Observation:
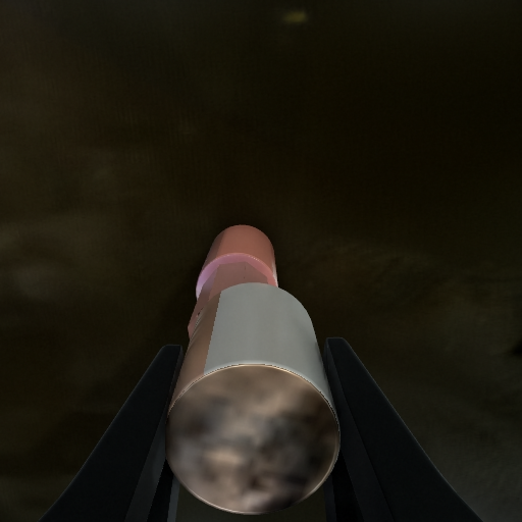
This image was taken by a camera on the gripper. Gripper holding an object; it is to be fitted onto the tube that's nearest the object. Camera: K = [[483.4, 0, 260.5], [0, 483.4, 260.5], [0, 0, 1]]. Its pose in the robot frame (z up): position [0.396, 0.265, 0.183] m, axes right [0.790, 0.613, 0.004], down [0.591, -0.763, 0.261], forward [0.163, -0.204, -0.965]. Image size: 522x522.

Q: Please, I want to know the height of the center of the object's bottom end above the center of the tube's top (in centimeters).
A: 0.9 cm
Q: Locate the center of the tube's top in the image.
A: x=230, y=337
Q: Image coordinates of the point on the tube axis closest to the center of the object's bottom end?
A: x=228, y=355
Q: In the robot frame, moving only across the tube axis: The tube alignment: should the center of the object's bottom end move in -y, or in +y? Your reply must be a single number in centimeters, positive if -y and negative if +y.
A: 0.6
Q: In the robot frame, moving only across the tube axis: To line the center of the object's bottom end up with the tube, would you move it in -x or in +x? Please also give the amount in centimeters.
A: -x, 0.2 cm
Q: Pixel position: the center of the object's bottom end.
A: x=253, y=338
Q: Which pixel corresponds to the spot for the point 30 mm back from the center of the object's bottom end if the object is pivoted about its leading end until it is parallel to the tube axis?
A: x=251, y=418
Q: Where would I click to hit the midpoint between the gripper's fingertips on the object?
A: x=252, y=362
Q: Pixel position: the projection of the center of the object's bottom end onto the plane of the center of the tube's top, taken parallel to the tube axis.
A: x=254, y=322
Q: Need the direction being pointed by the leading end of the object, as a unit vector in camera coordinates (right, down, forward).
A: [-0.01, -0.27, 0.96]
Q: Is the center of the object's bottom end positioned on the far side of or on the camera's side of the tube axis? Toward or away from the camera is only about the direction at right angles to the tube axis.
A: Camera's side
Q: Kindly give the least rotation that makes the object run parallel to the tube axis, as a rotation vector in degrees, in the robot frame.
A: [0, -1, 0]
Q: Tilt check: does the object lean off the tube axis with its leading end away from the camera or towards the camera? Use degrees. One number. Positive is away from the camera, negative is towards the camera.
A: -1
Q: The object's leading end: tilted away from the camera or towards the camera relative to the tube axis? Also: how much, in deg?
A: Towards, 1°
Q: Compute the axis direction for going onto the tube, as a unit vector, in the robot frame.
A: [0.00, 0.00, -1.00]
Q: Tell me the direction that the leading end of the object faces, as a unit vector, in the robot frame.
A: [-0.01, 0.01, -1.00]
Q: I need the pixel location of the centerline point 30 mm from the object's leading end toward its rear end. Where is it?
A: x=252, y=420
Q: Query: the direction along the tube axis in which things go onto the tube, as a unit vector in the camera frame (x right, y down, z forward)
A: [0.00, -0.26, 0.97]
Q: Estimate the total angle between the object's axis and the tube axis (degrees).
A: 1°
